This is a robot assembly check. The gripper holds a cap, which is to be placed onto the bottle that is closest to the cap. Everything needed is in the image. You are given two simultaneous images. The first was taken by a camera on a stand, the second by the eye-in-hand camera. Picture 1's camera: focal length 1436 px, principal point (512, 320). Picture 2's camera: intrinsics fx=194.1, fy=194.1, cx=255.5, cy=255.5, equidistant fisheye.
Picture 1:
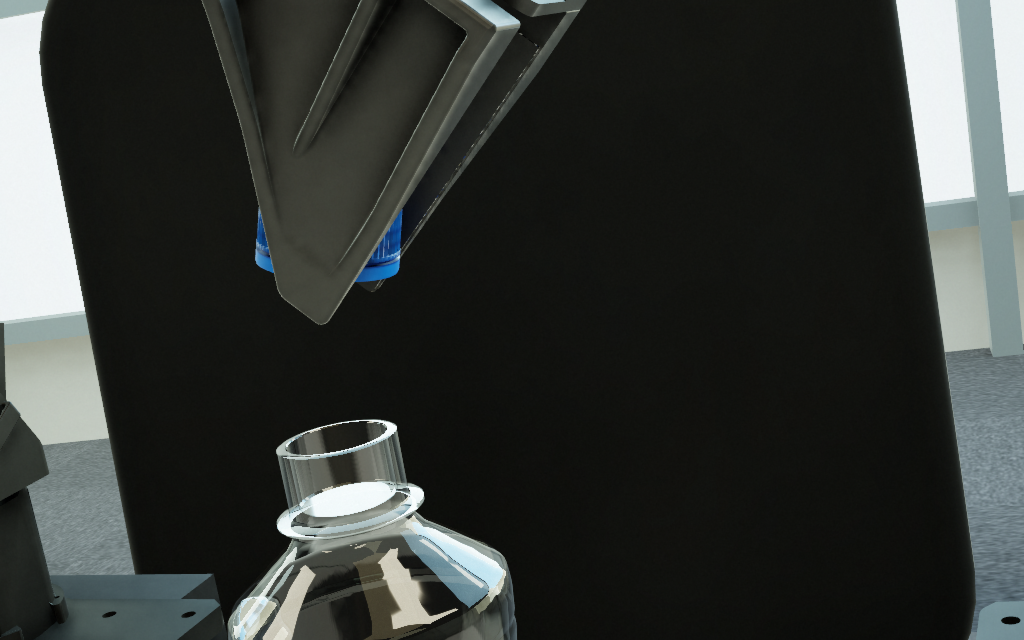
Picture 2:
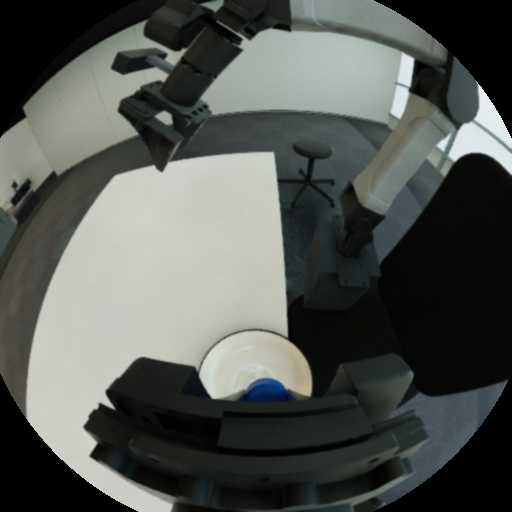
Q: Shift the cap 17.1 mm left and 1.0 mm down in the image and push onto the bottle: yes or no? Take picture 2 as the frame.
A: No. Swing the cap's back end 15° up in the image, pivoting on its leading end. Then make that move, and guide it straight on.
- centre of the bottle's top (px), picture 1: (336, 437)
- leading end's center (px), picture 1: (327, 265)
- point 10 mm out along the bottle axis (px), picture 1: (327, 393)
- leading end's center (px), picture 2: (266, 396)
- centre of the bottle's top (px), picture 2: (248, 392)
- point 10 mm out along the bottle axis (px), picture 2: (247, 393)
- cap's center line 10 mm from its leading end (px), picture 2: (266, 400)
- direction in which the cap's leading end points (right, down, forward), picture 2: [0.04, 0.33, 0.94]
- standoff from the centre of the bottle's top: 35.2 mm
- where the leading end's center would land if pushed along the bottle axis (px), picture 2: (266, 391)
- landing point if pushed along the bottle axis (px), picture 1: (356, 414)

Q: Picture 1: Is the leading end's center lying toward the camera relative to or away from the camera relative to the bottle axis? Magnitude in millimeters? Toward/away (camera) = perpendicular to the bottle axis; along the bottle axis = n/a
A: away, 16.2 mm

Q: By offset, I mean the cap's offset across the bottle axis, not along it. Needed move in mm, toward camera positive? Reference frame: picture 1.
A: 16.2 mm

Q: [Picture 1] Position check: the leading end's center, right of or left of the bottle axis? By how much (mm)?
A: right, 5.5 mm
